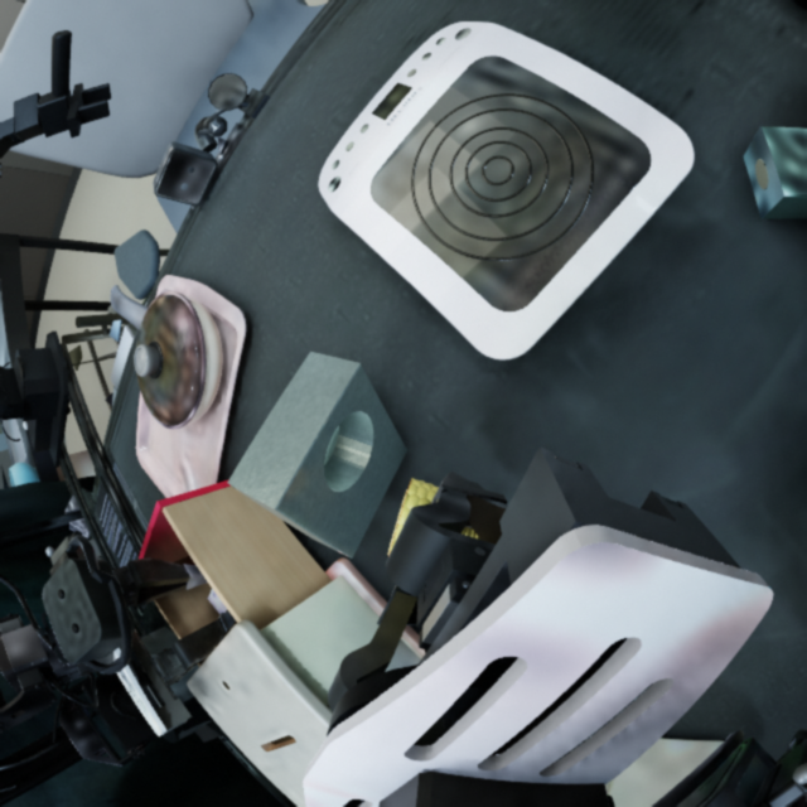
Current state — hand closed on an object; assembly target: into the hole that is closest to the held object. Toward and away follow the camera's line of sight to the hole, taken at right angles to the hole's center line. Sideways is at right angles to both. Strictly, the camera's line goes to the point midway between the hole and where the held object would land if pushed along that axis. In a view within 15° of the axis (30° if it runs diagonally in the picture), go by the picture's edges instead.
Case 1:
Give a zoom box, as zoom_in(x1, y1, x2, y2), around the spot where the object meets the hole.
zoom_in(220, 300, 470, 550)
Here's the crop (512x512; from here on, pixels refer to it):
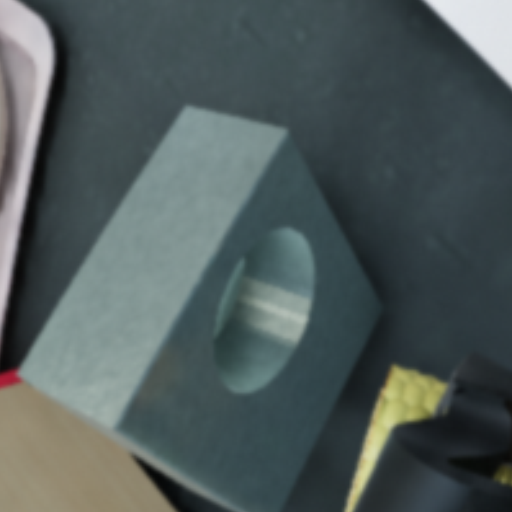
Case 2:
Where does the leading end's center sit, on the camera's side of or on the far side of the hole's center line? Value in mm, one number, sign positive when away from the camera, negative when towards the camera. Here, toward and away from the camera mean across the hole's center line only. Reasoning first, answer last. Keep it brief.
Leading end at (362, 455), hole at (267, 312)
Gap along the axis ≈ 40.4 mm
Pushed straight in, it lands at (204, 387)
Its miss has a component of 31.1 px towards the camera
Scale that way ≈ 2.28 px/mm
Offset = 31.1 / 2.28 = 13.6 mm
Answer: -13.6
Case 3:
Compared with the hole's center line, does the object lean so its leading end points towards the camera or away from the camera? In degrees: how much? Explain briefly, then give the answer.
If it were straight, the object would be seen about 69° from end-on
It's seen about 89° from end-on
Its back end leans 89 - 69 = 20° away from the camera, so its leading end points towards the camera
Answer: Towards, 20 deg
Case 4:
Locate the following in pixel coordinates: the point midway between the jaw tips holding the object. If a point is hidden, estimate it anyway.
(456, 455)
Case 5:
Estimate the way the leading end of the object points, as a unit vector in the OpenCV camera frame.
[-0.96, -0.26, 0.08]
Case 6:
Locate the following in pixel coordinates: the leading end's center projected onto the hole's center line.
(420, 366)
